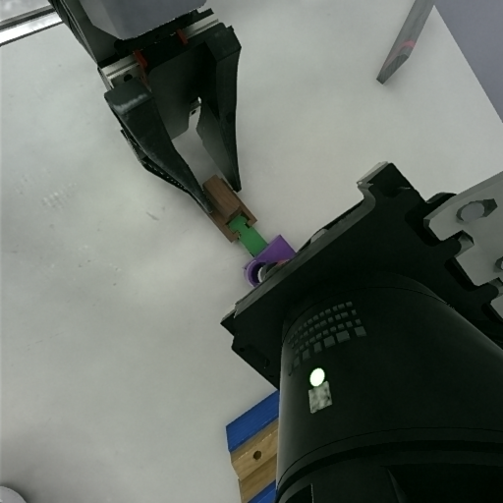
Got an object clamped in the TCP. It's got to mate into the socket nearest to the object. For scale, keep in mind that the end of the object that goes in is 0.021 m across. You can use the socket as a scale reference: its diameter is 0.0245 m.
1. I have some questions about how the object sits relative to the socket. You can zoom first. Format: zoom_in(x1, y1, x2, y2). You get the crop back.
zoom_in(220, 240, 320, 340)
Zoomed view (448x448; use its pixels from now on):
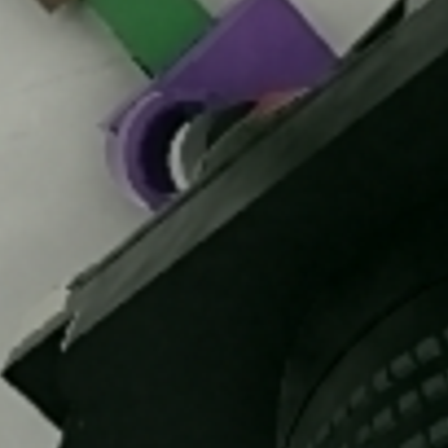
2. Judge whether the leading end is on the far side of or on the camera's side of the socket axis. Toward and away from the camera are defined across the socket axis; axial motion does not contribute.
far side
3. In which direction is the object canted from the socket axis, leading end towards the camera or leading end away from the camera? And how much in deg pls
Can't tell exactly from this view: probably between 21° towards and 25° away. A closer look or another angle would help.
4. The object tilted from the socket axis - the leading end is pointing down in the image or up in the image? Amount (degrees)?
Can't tell exactly from this view: somewhere between 27° up and 19° down. A closer look or another angle would help.
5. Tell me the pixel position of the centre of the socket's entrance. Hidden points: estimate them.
x=189, y=154
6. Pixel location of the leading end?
x=207, y=160
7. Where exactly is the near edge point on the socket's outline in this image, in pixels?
x=139, y=144
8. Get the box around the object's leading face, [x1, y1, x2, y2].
[168, 118, 245, 202]
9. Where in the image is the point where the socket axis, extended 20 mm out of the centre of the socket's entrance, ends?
x=212, y=158
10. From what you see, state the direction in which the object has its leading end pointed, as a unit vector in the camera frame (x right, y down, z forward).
[-0.30, 0.11, 0.95]
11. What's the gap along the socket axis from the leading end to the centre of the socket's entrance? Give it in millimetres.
Can't tell exactly from this far: roughly 0 to 15 mm. A closer look would help.
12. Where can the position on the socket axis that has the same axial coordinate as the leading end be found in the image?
x=199, y=155
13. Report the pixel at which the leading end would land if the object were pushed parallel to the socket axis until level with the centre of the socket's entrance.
x=197, y=158
